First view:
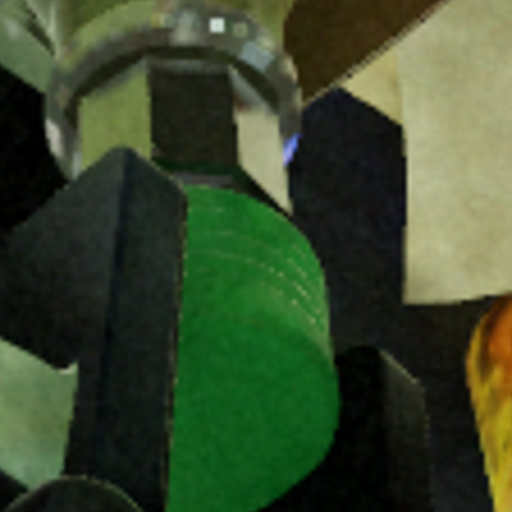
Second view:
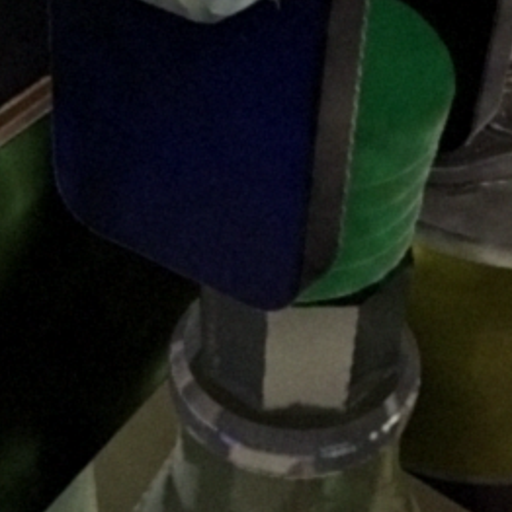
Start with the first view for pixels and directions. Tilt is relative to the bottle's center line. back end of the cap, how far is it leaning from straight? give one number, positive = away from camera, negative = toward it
-8°
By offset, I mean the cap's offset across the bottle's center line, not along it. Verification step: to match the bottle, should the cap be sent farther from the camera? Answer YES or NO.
NO
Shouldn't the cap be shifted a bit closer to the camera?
Yes
